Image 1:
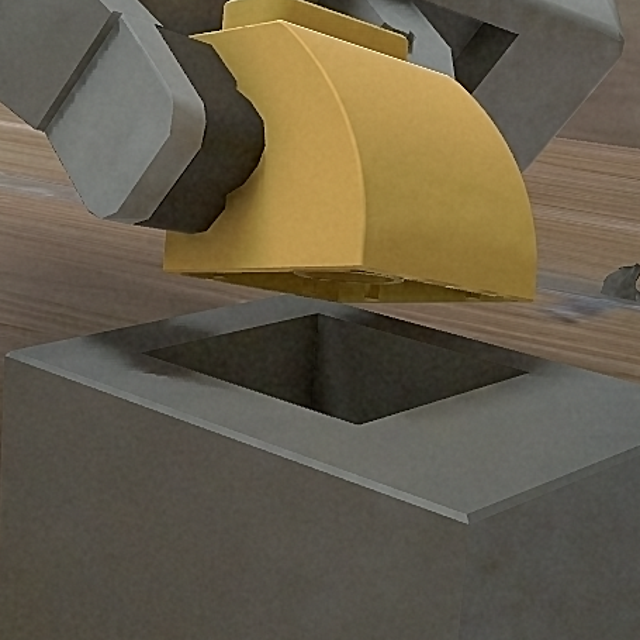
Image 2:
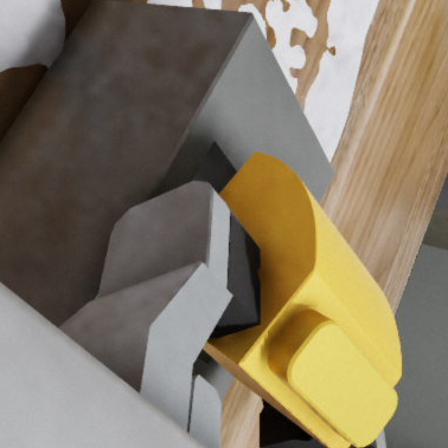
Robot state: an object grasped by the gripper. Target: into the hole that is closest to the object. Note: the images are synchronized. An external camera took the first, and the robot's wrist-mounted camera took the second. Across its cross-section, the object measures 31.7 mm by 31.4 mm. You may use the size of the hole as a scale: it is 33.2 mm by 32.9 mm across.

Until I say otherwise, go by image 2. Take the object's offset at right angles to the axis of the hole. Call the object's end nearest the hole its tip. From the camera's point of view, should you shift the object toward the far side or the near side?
The far side
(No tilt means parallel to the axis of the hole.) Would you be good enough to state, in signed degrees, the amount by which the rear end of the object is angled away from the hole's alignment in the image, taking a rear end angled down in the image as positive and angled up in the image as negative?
+7°
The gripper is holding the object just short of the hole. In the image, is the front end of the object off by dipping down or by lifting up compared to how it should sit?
up
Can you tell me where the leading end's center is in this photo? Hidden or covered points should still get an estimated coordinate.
[245, 270]
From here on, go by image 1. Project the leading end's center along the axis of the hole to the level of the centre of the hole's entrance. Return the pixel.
[341, 359]
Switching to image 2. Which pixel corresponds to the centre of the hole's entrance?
[211, 259]
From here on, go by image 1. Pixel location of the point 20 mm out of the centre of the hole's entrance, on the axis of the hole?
[348, 197]
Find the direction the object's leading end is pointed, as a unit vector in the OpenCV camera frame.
[-0.09, 0.99, -0.12]
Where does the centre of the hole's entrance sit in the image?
[335, 362]
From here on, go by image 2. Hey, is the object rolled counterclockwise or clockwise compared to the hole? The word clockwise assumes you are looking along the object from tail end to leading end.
clockwise
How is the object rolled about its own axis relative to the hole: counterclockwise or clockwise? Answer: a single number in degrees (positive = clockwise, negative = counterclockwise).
4
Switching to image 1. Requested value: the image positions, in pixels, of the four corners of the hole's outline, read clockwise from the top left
[139, 352], [317, 312], [530, 372], [358, 425]
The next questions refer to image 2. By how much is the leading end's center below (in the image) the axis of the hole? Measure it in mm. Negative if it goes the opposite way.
0
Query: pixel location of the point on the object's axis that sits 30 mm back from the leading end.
[364, 336]
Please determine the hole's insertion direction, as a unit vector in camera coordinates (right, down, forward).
[-0.79, -0.25, 0.55]
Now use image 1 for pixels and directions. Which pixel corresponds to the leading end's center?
[347, 287]
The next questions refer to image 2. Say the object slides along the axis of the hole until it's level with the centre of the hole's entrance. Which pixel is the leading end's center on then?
[206, 257]
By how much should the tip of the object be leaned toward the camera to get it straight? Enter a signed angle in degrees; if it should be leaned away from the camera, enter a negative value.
17°
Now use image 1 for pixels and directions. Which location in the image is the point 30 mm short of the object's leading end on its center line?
[365, 41]
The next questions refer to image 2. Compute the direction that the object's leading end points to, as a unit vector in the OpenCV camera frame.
[-0.56, -0.29, 0.77]
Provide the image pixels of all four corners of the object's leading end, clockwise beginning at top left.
[254, 149], [335, 254], [236, 379], [136, 290]
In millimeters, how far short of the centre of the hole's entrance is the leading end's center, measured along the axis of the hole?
9 mm
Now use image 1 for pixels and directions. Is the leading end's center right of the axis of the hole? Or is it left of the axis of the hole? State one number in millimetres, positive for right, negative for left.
1
